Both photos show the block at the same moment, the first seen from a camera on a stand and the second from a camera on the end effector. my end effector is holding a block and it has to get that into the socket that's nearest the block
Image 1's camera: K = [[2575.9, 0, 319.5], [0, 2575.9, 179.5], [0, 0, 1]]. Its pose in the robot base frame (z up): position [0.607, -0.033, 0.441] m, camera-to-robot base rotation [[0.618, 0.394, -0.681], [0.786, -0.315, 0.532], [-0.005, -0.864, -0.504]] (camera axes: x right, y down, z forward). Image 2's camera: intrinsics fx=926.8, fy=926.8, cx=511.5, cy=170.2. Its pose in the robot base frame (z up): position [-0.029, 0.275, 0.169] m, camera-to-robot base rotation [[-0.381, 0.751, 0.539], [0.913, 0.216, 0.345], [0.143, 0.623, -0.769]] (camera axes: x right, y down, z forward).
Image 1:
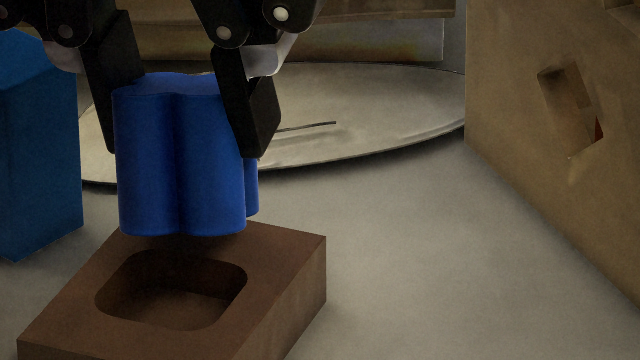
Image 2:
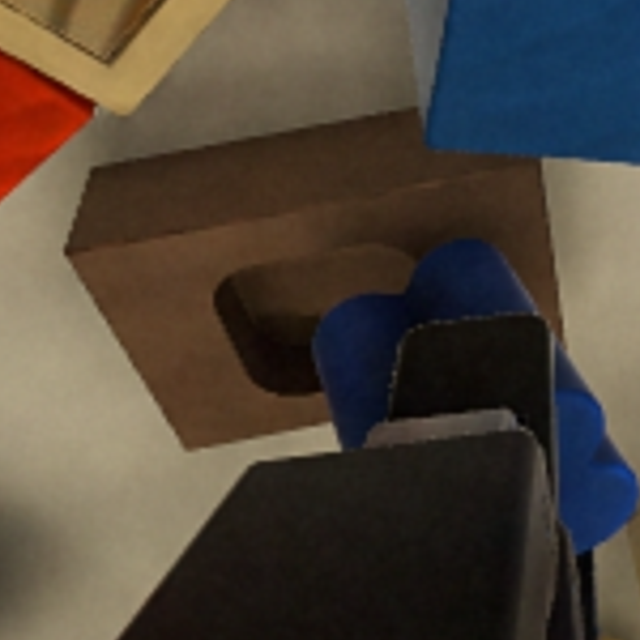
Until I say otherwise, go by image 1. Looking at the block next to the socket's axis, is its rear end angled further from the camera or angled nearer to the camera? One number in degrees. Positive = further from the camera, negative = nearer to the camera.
17

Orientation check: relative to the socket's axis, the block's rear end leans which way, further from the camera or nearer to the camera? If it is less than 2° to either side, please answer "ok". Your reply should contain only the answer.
further

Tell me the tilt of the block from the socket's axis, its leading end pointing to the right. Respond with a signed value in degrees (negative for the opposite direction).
2

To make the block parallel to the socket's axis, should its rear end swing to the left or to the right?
right

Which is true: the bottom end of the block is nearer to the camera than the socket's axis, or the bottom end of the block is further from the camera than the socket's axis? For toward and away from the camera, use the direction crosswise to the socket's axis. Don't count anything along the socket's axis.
further

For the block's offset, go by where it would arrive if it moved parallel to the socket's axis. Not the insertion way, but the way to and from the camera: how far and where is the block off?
17.8 mm too far from the camera

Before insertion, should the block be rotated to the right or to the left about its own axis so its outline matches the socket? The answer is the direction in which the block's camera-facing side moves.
left
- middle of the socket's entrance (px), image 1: (171, 288)
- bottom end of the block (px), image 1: (190, 221)
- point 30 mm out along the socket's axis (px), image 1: (167, 197)
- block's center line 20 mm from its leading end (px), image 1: (186, 152)
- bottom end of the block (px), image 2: (432, 344)
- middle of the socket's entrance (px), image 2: (331, 325)
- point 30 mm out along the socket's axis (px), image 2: (330, 464)
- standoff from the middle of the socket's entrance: 11.2 mm
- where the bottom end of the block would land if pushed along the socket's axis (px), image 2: (427, 298)
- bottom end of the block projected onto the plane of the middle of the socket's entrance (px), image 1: (191, 254)

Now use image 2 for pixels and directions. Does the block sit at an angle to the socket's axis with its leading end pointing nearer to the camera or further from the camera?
further

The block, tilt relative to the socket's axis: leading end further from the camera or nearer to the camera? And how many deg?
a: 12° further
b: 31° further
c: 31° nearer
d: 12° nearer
a
